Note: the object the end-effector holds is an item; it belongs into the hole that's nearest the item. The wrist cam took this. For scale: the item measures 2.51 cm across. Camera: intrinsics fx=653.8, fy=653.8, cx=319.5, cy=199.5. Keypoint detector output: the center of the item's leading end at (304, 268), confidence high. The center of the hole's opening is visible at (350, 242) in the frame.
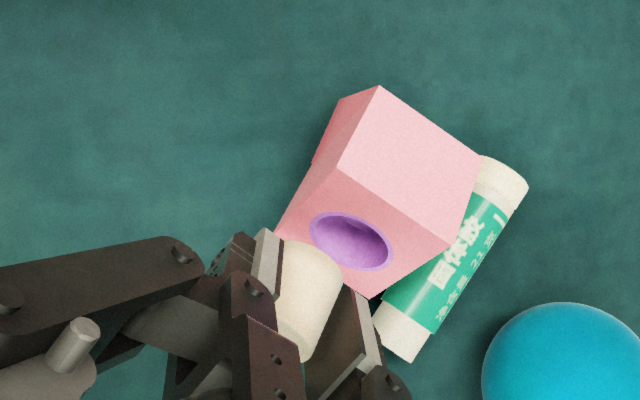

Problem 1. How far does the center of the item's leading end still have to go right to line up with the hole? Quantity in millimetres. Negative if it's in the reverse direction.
9.5

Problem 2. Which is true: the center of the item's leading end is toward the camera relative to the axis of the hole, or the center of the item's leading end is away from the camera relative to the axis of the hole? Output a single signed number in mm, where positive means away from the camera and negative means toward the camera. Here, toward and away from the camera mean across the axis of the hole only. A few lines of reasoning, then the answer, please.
Leading end at (304, 268), hole at (350, 242)
Gap along the axis ≈ 19.1 mm
Pushed straight in, it lands at (327, 221)
Its miss has a component of 8.8 px toward the camera
Scale that way ≈ 1.75 px/mm
Offset = 8.8 / 1.75 = 5.0 mm
Answer: -5.0

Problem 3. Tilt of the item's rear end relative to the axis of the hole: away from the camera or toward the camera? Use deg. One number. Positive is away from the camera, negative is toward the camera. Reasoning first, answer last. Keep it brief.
Leading end at (304, 268)
20 mm back along its center line: (278, 321)
If it were straight, that would be at (276, 322)
The difference has a component of 1.6 px toward the camera
At about 1.52 px/mm, that's 1.6 / 1.52 = 1.1 mm
Its rear end leans asin(1.1 / 20) = 3° that way, so its leading end points away from the camera
Answer: -3

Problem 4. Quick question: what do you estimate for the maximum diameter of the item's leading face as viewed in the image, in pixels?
83 px

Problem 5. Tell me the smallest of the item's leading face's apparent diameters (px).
46 px

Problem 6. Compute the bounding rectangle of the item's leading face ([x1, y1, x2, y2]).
[266, 239, 343, 294]

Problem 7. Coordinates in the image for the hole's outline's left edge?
(314, 225)

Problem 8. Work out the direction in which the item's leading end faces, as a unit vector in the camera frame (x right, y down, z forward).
[0.36, -0.69, 0.63]
